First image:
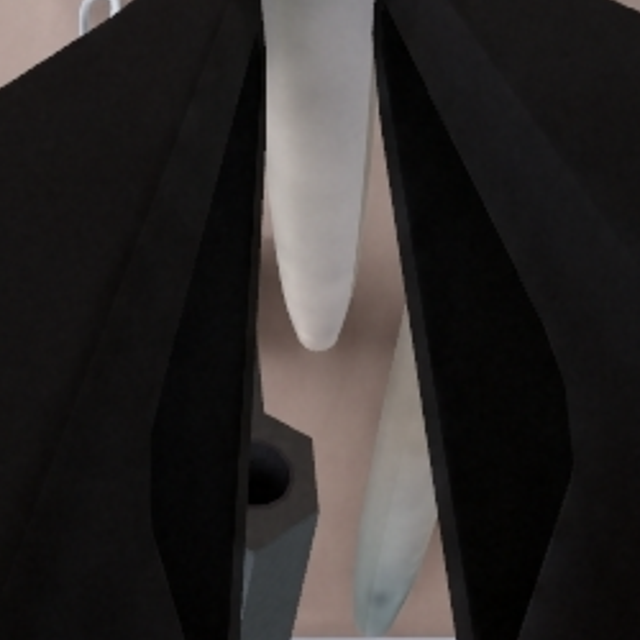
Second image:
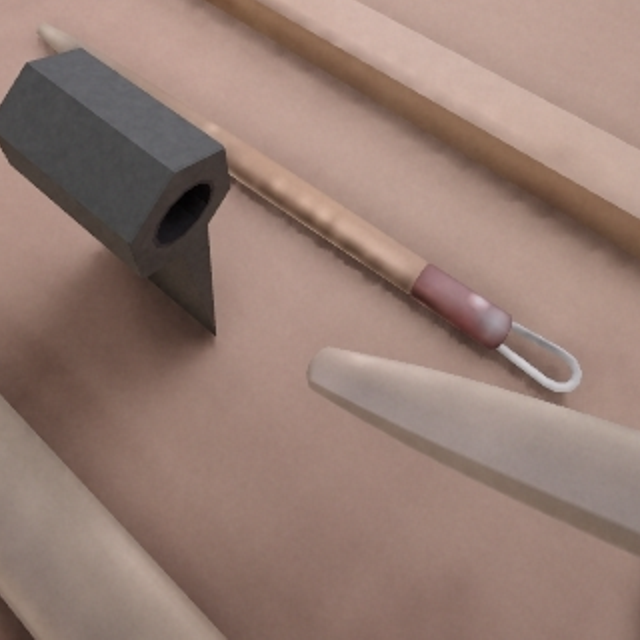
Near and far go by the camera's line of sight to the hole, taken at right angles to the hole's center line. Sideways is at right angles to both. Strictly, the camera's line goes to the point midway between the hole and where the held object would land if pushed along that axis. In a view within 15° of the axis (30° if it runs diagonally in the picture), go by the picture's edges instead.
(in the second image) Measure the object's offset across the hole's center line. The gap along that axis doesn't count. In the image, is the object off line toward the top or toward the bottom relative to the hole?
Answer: Toward the bottom
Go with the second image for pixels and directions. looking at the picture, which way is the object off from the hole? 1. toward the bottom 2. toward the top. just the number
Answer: 1
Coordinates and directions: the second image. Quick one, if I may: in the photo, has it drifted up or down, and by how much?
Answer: Down, 6.7 mm
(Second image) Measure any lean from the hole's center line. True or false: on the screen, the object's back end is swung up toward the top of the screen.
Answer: True
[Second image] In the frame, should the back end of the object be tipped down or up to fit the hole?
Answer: down
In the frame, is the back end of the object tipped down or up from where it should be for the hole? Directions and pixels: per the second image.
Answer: up
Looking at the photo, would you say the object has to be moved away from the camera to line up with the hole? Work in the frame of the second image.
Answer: Yes
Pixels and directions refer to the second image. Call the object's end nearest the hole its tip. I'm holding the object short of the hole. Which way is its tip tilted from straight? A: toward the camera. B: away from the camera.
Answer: B
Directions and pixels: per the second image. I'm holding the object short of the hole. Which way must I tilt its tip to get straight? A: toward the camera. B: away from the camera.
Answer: A
